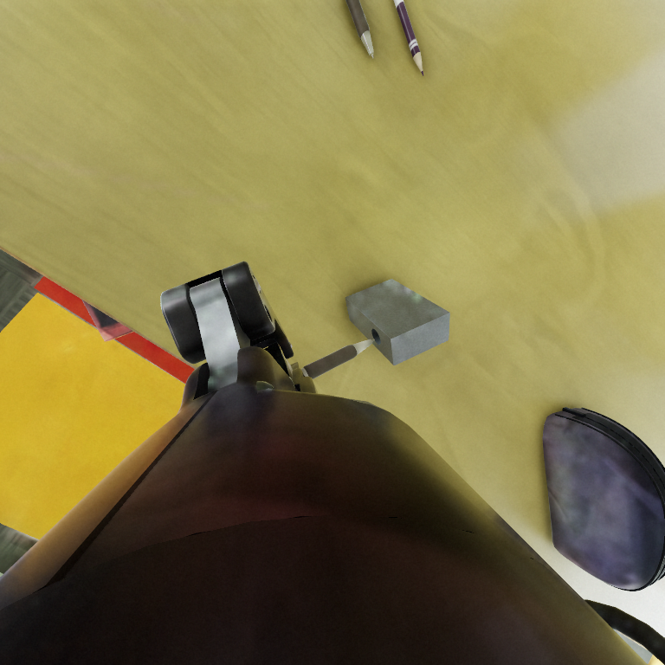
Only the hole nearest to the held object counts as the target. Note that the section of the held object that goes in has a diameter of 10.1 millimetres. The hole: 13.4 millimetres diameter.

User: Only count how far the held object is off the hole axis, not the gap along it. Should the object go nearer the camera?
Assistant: No
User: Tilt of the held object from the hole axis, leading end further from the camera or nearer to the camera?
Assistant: Further
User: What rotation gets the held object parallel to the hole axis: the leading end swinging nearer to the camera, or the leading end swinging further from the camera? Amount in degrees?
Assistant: 9° nearer
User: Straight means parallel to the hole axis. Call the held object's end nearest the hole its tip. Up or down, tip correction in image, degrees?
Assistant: Down 2°
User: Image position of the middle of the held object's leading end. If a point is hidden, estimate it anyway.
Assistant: (374, 339)
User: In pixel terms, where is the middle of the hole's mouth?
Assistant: (376, 336)
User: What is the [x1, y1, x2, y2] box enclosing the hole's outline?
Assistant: [371, 328, 380, 344]
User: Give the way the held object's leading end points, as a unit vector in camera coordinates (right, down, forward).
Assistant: [0.85, -0.39, 0.35]
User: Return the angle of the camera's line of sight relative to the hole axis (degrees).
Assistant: 70
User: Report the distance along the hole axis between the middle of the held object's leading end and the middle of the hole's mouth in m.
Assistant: 0.0047 m
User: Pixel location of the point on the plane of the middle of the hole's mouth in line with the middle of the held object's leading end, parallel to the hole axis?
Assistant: (379, 337)
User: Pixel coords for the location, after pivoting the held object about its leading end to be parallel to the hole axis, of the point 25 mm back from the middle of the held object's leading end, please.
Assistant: (344, 353)
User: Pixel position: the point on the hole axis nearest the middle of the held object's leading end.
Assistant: (370, 339)
